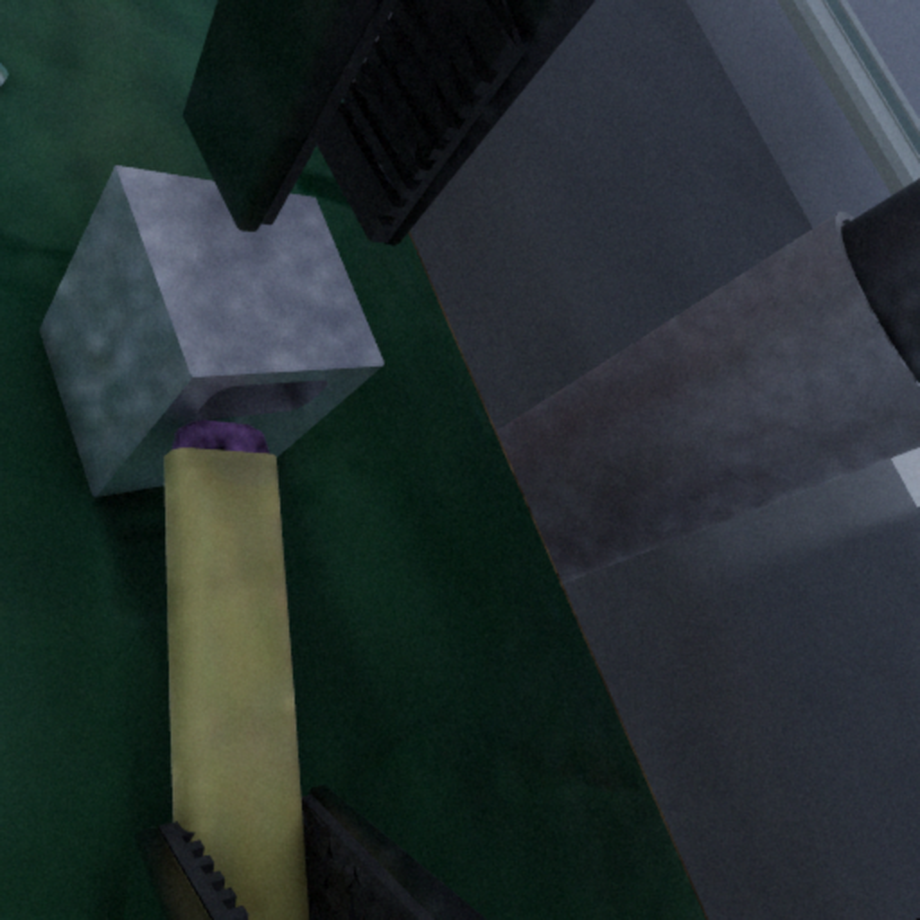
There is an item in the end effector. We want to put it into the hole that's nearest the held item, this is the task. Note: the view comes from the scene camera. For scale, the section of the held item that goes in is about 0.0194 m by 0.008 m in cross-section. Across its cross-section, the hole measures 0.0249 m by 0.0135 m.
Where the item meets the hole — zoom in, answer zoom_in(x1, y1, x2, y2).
zoom_in(0, 230, 520, 750)
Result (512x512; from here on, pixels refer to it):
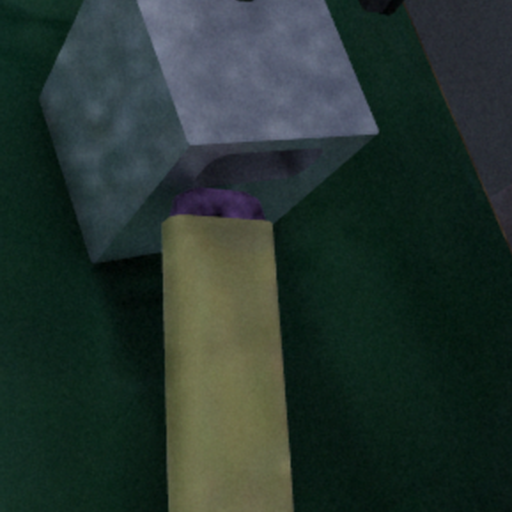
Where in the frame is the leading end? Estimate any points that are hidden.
(217, 193)
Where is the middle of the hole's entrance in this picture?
(260, 167)
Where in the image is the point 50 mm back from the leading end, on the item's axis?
(231, 475)
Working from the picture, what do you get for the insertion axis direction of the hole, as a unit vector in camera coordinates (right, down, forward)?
[-0.39, -0.91, 0.18]
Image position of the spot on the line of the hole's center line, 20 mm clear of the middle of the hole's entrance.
(296, 262)
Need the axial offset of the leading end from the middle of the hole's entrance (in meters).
0.003 m
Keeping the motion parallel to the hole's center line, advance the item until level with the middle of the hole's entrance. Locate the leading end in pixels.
(212, 178)
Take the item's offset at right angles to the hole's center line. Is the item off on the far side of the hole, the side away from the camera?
No
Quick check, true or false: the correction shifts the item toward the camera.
False
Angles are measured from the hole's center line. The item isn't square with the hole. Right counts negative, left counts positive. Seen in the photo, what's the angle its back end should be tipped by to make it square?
-15°
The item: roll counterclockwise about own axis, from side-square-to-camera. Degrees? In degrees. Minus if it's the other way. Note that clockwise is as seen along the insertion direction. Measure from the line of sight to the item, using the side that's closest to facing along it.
-23
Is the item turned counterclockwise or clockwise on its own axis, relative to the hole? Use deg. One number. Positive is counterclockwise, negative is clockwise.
3
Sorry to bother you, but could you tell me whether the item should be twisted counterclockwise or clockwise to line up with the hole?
Clockwise
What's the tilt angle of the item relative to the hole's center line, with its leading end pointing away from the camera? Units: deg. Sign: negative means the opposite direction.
1
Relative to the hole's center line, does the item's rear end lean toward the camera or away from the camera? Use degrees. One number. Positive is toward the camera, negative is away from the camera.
1
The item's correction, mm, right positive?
9 mm
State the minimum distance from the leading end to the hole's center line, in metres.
0.009 m
